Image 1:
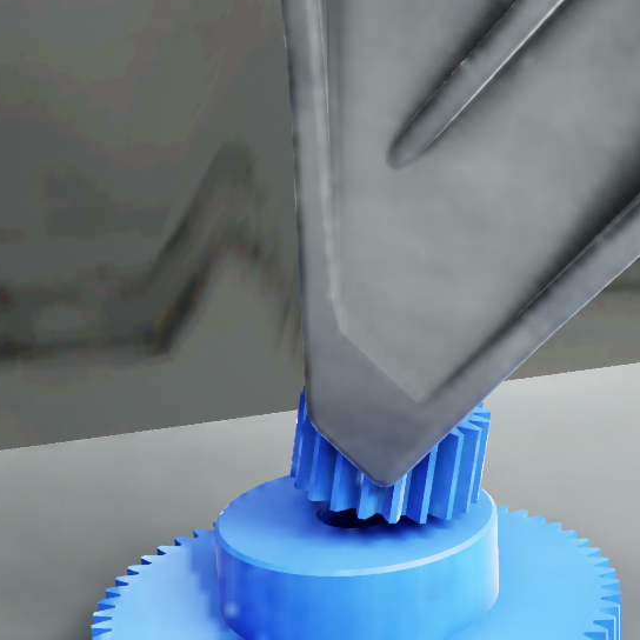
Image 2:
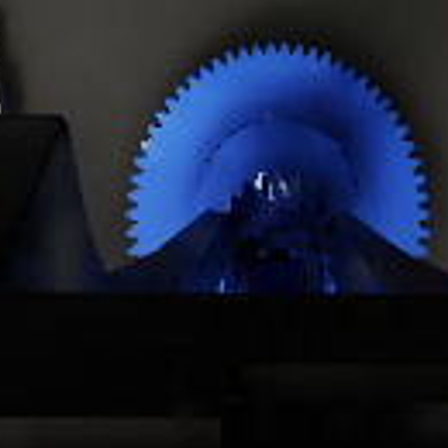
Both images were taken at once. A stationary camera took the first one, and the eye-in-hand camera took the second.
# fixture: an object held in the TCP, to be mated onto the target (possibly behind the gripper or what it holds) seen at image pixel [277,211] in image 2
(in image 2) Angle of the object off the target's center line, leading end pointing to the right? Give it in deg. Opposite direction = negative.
-1
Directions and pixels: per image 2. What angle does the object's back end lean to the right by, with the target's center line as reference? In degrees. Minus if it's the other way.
1
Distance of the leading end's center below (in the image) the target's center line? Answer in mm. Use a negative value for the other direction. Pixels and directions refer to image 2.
3.7
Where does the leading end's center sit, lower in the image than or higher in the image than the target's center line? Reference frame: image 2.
lower
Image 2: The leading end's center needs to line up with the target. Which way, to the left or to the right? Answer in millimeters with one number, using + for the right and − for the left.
0.3
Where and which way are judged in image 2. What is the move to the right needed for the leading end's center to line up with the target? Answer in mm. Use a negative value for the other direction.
0.3
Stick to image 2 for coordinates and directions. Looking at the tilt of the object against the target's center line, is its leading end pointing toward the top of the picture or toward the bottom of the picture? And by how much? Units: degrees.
up, 10 deg
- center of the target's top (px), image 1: (356, 512)
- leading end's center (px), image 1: (385, 483)
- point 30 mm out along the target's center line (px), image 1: (344, 268)
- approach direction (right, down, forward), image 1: [0.02, 0.97, 0.23]
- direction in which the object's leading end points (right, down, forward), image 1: [-0.16, 0.96, 0.23]
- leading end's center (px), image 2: (276, 236)
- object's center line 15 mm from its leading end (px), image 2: (277, 267)
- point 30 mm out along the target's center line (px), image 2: (277, 233)
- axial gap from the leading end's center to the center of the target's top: 3.9 mm
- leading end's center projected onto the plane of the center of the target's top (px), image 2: (276, 233)
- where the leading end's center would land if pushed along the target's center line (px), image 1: (386, 513)
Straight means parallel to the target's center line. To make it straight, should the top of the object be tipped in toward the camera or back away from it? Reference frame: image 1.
It should be tipped 2 degrees back away from the camera.
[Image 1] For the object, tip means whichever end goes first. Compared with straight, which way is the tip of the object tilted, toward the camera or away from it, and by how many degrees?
Away from the camera, 2°
